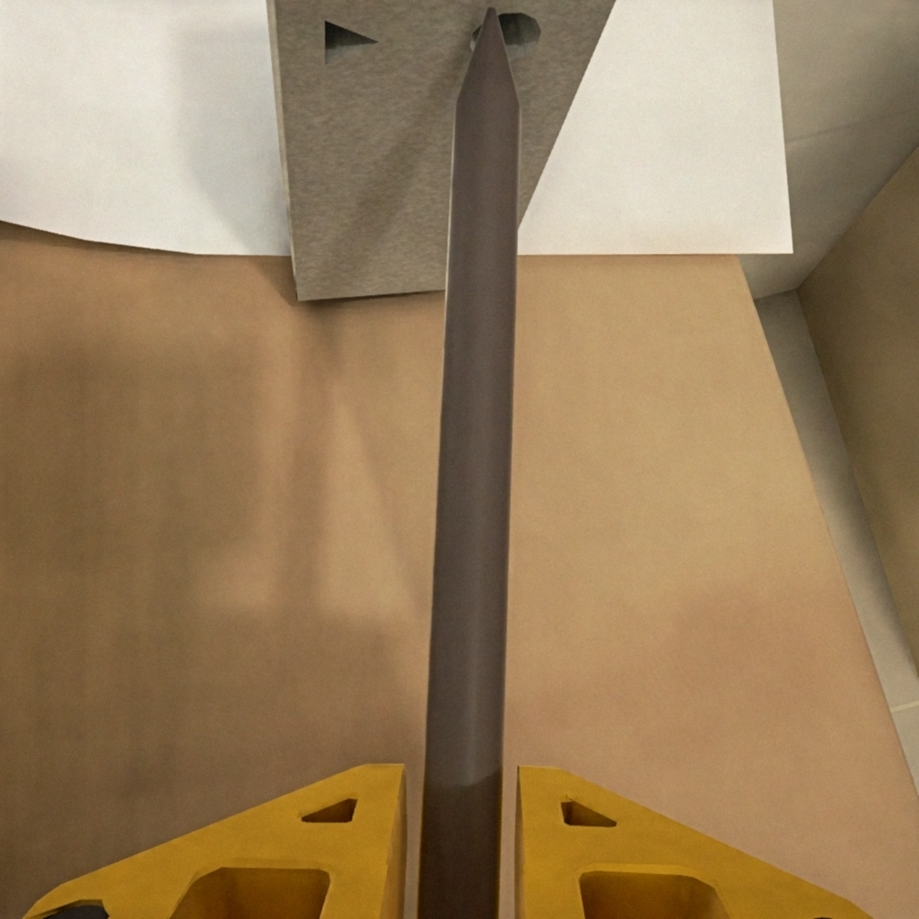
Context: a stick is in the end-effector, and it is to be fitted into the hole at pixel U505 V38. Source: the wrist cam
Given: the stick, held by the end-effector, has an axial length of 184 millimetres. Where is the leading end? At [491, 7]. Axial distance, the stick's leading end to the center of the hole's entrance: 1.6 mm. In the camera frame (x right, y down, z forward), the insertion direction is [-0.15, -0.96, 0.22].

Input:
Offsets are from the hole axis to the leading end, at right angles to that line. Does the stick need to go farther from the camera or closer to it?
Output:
Farther from the camera, by 8 mm.
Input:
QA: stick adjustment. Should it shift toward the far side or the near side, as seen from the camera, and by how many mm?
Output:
Far side, 8 mm
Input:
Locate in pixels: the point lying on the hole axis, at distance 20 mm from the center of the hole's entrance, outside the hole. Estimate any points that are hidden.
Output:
[529, 168]
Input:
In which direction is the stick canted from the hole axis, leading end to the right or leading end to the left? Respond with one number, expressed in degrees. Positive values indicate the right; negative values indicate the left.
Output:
+11
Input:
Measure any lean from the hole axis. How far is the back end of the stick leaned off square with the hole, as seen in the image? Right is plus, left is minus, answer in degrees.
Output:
-11°
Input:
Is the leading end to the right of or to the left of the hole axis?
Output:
left
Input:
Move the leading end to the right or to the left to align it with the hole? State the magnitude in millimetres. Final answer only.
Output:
right, 1 mm
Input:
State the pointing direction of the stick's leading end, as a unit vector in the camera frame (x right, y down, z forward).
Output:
[0.04, -0.97, 0.22]
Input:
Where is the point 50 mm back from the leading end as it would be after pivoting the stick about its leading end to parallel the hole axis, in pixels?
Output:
[560, 376]
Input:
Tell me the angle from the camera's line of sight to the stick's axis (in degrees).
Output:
50°
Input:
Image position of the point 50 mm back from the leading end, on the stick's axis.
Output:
[477, 381]
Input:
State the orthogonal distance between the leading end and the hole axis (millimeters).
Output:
9 mm
